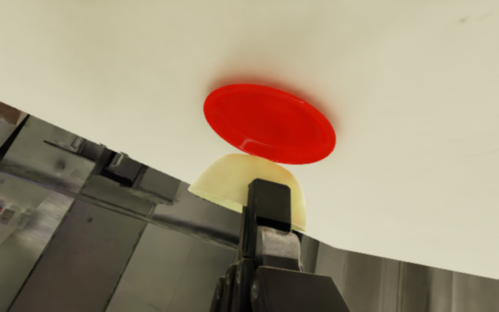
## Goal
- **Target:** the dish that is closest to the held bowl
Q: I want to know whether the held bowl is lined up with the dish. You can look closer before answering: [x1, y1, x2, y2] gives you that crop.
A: [150, 10, 420, 280]
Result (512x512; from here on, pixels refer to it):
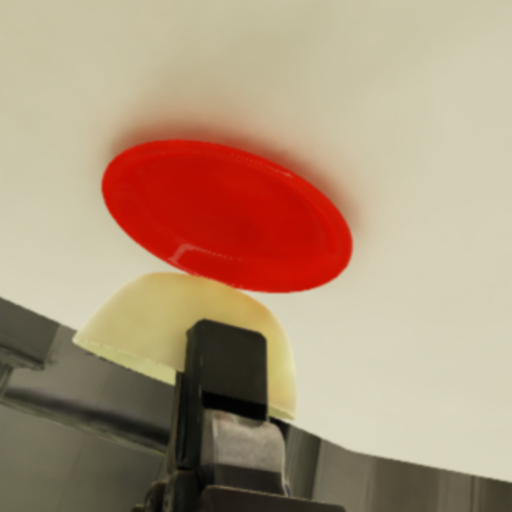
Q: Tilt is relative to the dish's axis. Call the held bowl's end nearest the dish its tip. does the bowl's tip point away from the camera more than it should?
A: no
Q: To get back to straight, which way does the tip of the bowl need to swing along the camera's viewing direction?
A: Away from the camera
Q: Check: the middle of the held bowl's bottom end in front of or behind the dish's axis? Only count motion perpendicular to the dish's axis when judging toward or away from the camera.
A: Behind
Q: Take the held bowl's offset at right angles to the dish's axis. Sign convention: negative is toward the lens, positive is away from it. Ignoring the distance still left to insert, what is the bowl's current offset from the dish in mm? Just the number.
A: 3.6
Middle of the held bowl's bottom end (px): (212,291)
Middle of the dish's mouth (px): (218,231)
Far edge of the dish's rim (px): (206,273)
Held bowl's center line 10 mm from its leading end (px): (204,316)
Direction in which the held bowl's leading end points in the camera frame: [0.32, -0.90, 0.28]
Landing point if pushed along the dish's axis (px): (229,240)
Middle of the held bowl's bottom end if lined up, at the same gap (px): (201,284)
